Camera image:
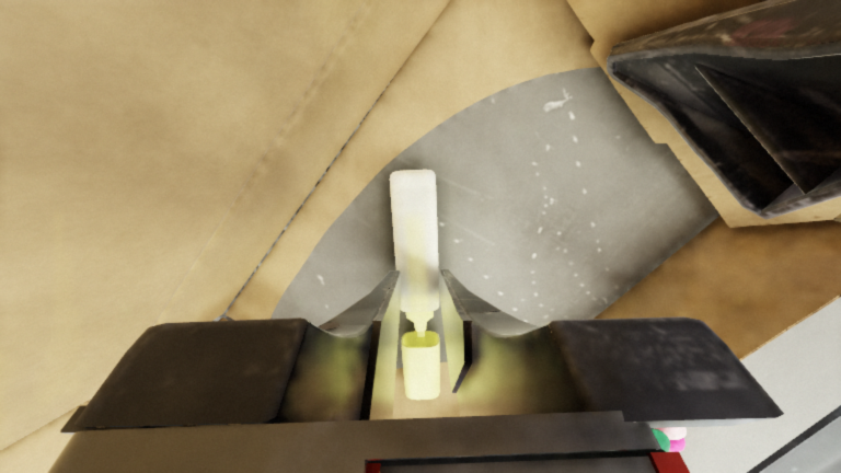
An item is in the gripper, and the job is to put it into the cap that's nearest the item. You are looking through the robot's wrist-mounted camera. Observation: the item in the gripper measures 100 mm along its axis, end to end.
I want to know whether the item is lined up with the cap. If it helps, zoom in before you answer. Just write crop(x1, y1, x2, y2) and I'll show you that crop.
crop(360, 270, 470, 380)
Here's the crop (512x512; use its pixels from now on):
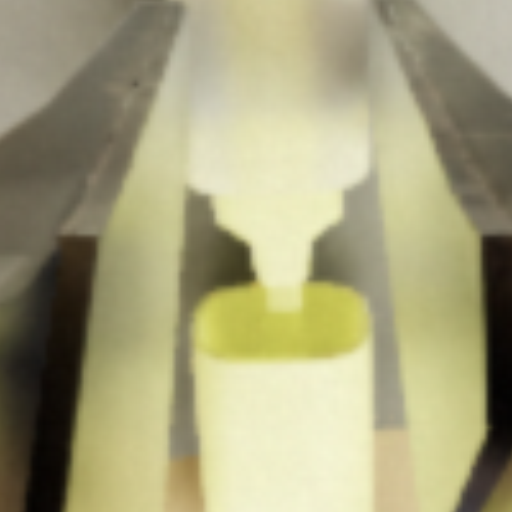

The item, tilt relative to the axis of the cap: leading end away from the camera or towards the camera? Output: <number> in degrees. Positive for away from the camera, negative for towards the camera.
1.5

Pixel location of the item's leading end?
[284, 307]

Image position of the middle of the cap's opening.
[280, 320]

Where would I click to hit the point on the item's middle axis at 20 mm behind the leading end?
[277, 178]

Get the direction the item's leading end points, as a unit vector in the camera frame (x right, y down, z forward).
[0.04, 0.94, 0.33]

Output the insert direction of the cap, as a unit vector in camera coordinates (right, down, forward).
[0.04, 0.95, 0.31]

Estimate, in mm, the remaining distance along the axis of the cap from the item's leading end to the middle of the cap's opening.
2 mm

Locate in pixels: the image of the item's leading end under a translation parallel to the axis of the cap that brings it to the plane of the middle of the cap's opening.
[284, 320]

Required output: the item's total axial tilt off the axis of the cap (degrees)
1.6
